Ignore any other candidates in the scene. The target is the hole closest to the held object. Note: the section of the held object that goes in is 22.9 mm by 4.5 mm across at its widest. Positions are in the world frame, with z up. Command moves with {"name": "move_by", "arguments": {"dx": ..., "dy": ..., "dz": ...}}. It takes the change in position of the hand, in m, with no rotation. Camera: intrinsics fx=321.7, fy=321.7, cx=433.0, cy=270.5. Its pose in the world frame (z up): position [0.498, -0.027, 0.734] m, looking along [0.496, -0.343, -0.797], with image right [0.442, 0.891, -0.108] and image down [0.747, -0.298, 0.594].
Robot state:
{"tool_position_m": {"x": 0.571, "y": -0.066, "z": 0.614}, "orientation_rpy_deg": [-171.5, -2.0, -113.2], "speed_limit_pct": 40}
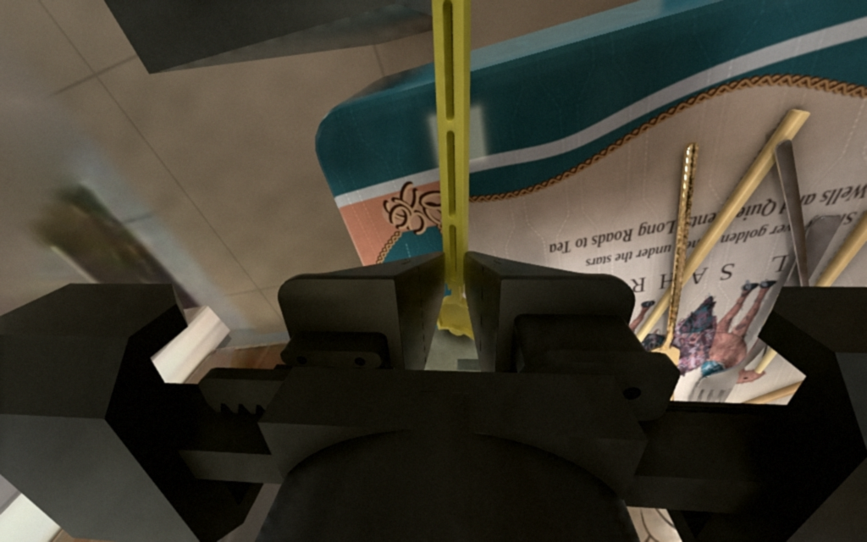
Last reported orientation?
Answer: [-171.5, -2.0, -113.2]
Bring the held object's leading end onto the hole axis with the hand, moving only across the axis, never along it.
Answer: {"name": "move_by", "arguments": {"dx": 0.004, "dy": 0.012, "dz": 0.014}}
